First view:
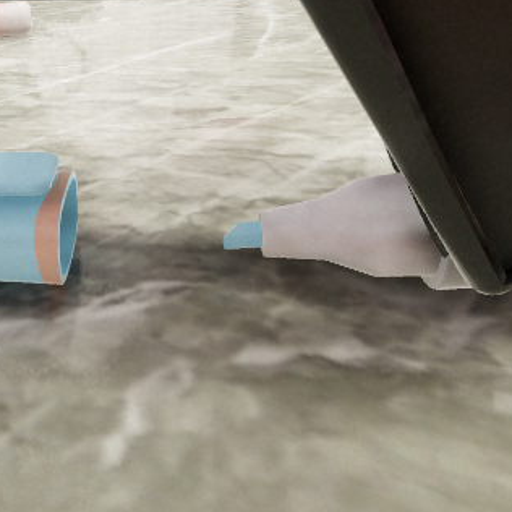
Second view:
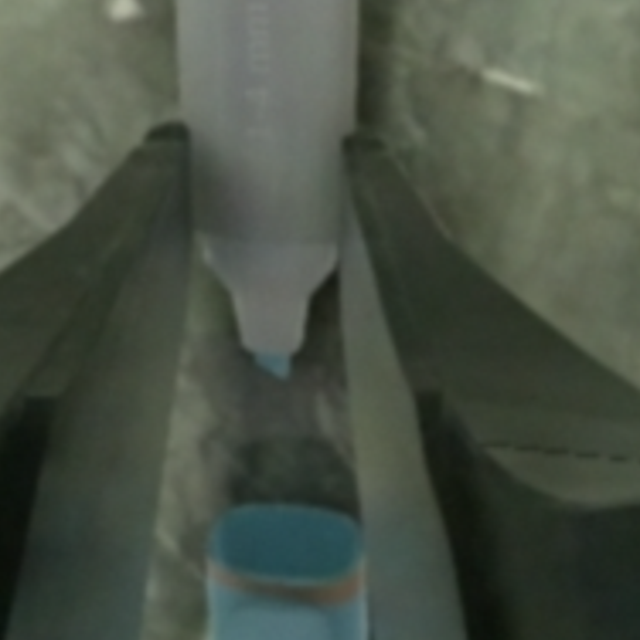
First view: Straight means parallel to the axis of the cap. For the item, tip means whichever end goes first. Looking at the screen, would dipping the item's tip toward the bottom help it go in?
No

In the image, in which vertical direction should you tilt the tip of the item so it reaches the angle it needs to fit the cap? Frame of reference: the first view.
Up

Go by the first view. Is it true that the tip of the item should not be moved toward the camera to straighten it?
No

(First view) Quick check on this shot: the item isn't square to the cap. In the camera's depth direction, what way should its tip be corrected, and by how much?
Toward the camera, 7°

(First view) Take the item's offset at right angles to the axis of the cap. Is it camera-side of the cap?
No.

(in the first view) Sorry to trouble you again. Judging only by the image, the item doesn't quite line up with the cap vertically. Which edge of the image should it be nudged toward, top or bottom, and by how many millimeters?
Top, 1.6 mm

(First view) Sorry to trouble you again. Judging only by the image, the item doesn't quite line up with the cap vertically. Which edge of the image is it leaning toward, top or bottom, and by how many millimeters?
Bottom, 1.6 mm
